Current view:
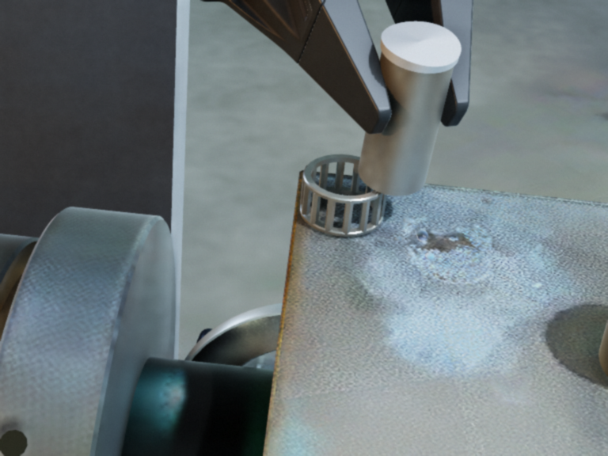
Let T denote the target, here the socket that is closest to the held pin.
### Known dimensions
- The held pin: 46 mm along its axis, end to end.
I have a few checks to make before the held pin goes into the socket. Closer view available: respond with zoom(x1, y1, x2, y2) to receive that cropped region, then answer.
zoom(230, 0, 530, 300)
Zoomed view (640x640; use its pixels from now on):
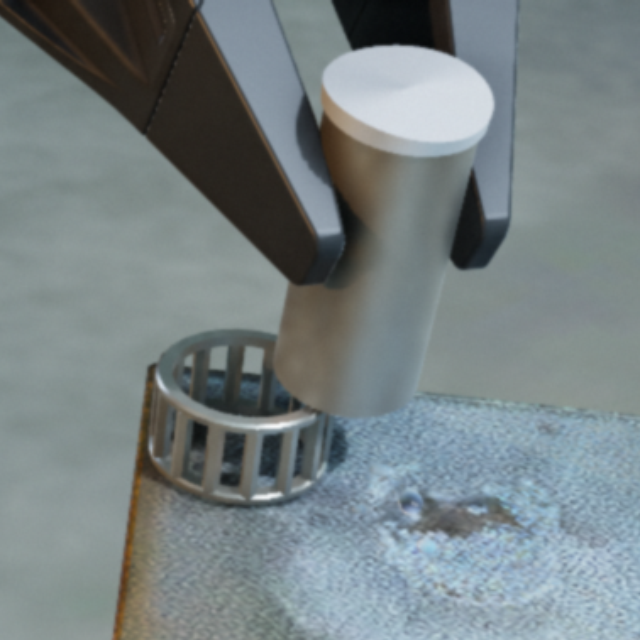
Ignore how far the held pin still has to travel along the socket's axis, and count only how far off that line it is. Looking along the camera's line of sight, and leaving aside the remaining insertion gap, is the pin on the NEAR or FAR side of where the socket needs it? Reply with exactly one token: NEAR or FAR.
FAR
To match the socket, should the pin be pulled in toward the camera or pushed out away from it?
Pulled in
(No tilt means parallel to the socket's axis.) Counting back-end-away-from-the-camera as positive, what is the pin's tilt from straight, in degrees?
-6 degrees
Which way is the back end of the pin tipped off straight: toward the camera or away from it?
The back end is tipped toward the camera.
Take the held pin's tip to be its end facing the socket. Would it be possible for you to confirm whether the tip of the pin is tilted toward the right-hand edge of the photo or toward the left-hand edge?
It is tilted toward the left-hand edge.
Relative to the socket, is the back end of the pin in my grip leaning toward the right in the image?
Yes
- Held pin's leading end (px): (344, 374)
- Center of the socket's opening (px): (247, 376)
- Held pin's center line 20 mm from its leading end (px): (371, 255)
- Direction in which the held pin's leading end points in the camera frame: [-0.13, 0.75, 0.65]
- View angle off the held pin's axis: 52°
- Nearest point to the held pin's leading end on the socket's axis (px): (248, 368)
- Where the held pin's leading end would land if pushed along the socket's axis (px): (343, 381)
